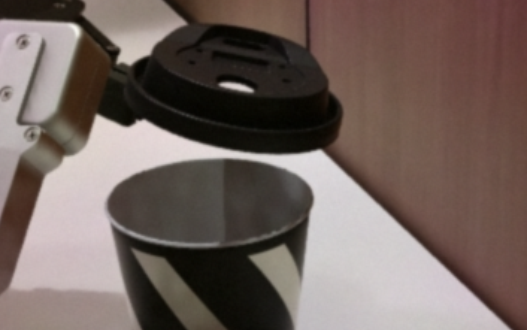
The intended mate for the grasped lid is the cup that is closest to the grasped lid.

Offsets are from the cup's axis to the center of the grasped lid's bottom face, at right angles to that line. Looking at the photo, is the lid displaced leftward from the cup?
No
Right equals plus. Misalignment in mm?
11.2 mm
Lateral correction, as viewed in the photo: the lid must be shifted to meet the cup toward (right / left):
Left
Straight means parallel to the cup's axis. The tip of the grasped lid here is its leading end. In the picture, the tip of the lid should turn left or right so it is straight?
right
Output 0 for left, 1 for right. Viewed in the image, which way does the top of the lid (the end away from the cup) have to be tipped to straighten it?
0
